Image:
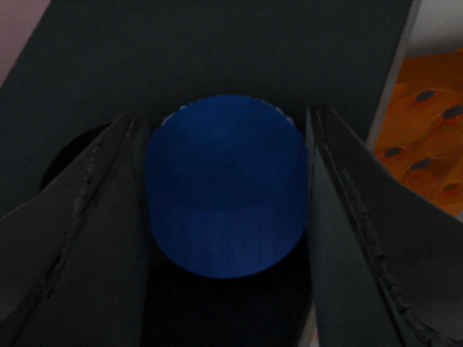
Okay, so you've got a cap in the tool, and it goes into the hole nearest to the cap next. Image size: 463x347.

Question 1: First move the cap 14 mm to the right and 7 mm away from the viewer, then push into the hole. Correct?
Not yet. That move goes the wrong way. Swing the cap's tail end 11° toward the viewer, pivoting on its leading end. Shift the cap 14 mm to the left and 7 mm away from the viewer. Then guide it straight in.
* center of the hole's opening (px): (123, 195)
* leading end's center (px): (229, 208)
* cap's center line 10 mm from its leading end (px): (226, 162)
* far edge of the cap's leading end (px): (215, 147)
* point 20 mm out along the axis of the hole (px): (104, 126)
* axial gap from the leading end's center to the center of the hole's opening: 4 mm
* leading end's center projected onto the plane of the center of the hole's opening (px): (231, 221)
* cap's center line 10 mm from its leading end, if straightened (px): (226, 175)
